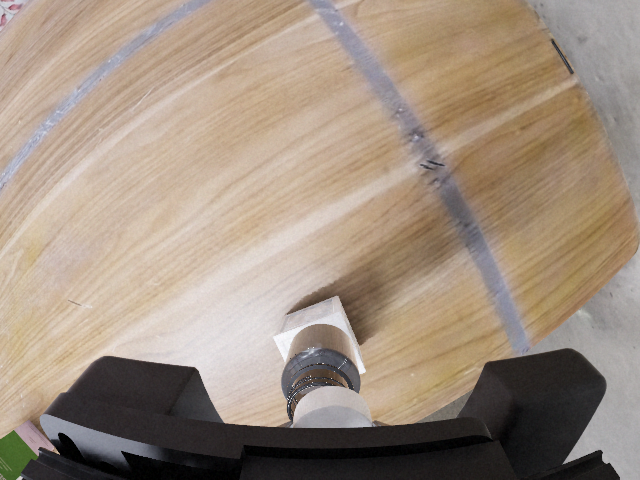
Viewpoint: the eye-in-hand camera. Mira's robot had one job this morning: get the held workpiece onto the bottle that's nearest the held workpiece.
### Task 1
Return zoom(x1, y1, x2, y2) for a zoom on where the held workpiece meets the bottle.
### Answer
zoom(240, 330, 390, 480)
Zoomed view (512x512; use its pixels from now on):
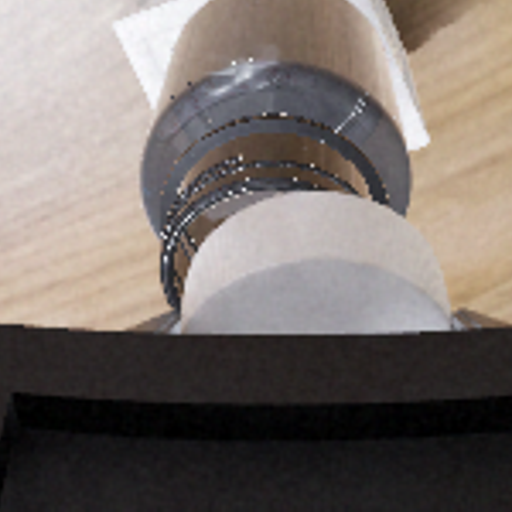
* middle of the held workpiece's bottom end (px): (314, 301)
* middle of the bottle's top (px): (272, 277)
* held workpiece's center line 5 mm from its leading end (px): (315, 319)
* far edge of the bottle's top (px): (272, 365)
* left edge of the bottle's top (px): (157, 274)
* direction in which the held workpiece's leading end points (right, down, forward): [0.01, -0.04, 1.00]
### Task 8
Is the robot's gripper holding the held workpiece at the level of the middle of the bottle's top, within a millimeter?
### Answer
no
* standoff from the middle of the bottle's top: 0.42 cm
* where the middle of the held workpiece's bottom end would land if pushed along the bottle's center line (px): (314, 285)
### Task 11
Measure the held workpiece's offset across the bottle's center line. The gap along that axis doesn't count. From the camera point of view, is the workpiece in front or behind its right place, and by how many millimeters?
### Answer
Behind, 1.5 mm
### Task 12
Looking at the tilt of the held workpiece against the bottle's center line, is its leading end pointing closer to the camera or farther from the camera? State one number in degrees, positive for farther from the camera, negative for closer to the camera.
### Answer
1
